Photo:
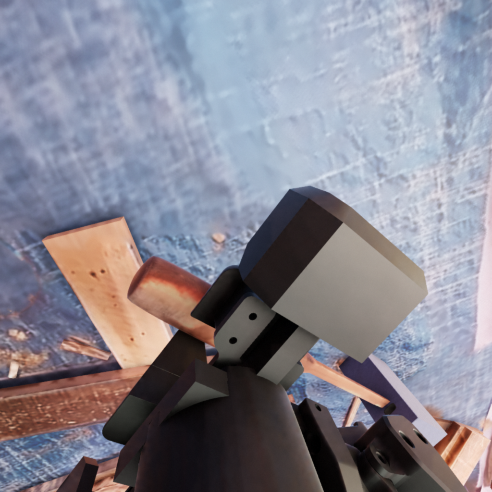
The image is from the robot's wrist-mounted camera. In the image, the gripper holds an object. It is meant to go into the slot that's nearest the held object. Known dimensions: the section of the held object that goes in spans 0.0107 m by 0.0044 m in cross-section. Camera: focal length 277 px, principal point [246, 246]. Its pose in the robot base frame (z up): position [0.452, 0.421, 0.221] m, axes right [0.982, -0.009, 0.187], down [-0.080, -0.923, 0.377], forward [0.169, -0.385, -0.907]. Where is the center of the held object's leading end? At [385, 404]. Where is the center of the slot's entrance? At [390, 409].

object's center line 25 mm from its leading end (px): [369, 395]
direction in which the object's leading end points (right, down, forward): [0.77, 0.53, 0.37]
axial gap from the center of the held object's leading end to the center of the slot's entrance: 3 mm
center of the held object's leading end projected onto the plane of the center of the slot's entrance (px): [387, 405]

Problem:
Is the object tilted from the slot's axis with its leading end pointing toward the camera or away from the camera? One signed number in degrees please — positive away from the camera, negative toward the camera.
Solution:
-1

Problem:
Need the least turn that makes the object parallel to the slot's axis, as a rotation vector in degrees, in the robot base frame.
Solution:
[0, 0, 0]

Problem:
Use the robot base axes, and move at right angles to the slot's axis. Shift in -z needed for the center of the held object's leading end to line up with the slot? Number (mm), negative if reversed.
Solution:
-4

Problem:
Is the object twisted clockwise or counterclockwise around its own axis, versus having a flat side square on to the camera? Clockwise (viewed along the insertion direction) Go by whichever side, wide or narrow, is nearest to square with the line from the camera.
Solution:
clockwise

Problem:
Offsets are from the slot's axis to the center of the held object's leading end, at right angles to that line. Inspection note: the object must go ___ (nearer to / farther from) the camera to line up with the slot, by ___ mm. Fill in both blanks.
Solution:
Nearer to, 3 mm

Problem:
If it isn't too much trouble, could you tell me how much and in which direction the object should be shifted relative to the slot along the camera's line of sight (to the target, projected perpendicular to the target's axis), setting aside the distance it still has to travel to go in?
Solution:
3 mm toward the camera

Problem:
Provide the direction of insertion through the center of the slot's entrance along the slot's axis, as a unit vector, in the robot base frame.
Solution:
[0.77, -0.64, 0.00]
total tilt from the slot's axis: 1°
